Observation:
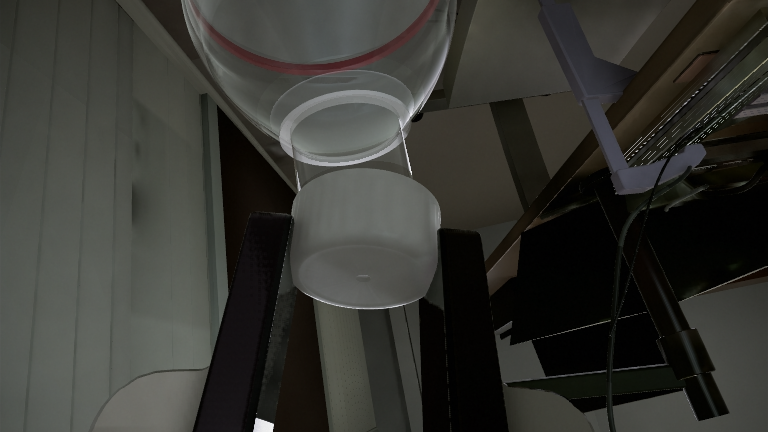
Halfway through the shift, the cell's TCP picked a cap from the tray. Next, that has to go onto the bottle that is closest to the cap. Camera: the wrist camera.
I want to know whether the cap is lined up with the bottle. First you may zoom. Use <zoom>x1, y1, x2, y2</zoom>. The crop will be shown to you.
<zoom>150, 0, 560, 410</zoom>
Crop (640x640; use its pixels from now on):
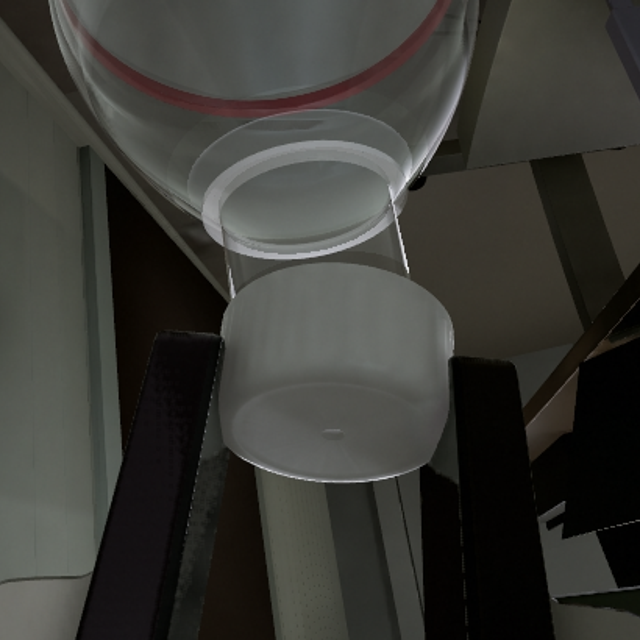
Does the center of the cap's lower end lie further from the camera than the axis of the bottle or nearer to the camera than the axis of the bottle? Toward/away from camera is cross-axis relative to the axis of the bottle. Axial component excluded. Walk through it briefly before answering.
Leading end at (338, 339), bottle at (307, 212)
Gap along the axis ≈ 22.0 mm
Pushed straight on, it lands at (310, 183)
Its miss has a component of 27.8 px nearer to the camera
Scale that way ≈ 4.0 px/mm
Offset = 27.8 / 4.0 = 7.0 mm
=> Nearer
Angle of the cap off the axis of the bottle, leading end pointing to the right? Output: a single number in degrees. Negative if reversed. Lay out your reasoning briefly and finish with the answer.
Leading end at (338, 339)
10 mm back along its center line: (334, 411)
If it were straight, that would be at (352, 419)
The difference has a component of 16.4 px to the left
At about 8.84 px/mm, that's 16.4 / 8.84 = 1.9 mm
Its rear end leans asin(1.9 / 10) = 11° that way, so its leading end points to the right
=> 11
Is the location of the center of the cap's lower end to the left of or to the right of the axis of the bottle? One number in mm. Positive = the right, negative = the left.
1.1
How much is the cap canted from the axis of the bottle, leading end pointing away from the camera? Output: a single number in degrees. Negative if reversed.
15
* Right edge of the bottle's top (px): (409, 195)
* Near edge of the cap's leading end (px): (331, 262)
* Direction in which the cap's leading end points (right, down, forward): [0.02, -0.81, 0.58]
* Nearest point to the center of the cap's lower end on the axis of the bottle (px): (332, 359)
